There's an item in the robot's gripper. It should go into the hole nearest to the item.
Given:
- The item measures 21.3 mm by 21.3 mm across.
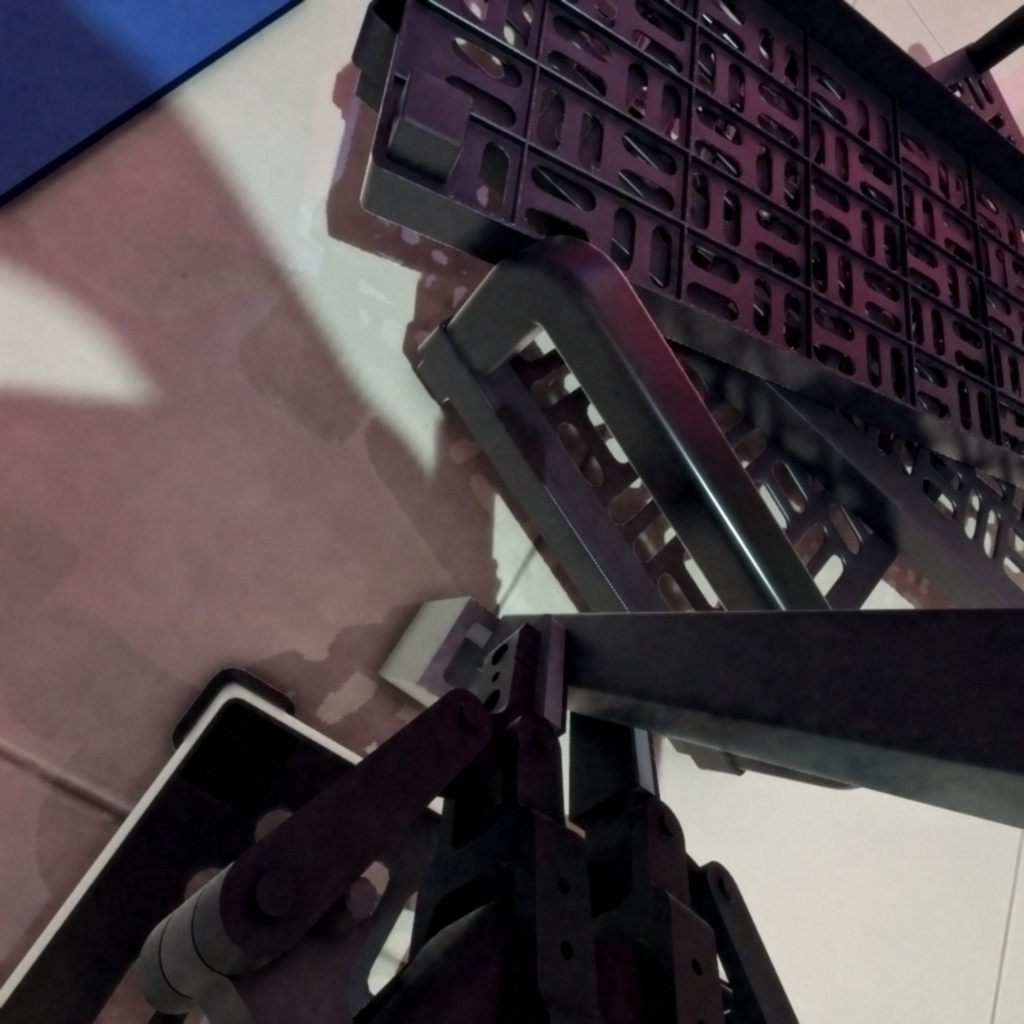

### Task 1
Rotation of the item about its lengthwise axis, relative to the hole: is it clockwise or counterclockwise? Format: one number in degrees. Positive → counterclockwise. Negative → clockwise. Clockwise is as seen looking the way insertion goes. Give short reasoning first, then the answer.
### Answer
Across its leading end, its midline runs from x=496, y=683 to x=527, y=628
Matched to the hole, that would run from x=496, y=683 to x=527, y=628
So it's rolled about 0°
Answer: 0
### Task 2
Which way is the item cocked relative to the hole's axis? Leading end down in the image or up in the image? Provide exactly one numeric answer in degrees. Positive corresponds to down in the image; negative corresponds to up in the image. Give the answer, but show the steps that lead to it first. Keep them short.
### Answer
Leading end at x=512, y=655
50 mm back along its center line: x=592, y=665
If it were straight, that would be at x=594, y=662
The difference has a component of 3.6 px down in the image
At about 3.82 px/mm, that's 3.6 / 3.82 = 0.9 mm
Its tail end leans asin(0.9 / 50) = 1° that way, so its leading end points up in the image
Answer: -1
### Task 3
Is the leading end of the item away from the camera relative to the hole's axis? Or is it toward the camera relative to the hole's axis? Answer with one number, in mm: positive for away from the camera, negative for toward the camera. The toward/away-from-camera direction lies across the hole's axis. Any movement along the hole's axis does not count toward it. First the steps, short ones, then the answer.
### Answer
Leading end at x=512, y=655, hole at x=483, y=666
Gap along the axis ≈ 2.3 mm
Pushed straight in, it lands at x=509, y=655
Its miss has a component of 24.4 px away from the camera
Scale that way ≈ 2.66 px/mm
Offset = 24.4 / 2.66 = 9.2 mm
Answer: 9.2
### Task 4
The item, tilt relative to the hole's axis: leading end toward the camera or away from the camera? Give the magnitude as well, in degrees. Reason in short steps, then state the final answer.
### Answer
Leading end at x=512, y=655
50 mm back along its center line: x=592, y=665
If it were straight, that would be at x=594, y=662
The difference has a component of 1.2 px toward the camera
At about 3.13 px/mm, that's 1.2 / 3.13 = 0.4 mm
Its tail end leans asin(0.4 / 50) = 0° that way
Answer: 0 degrees
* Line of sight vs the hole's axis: 24 degrees
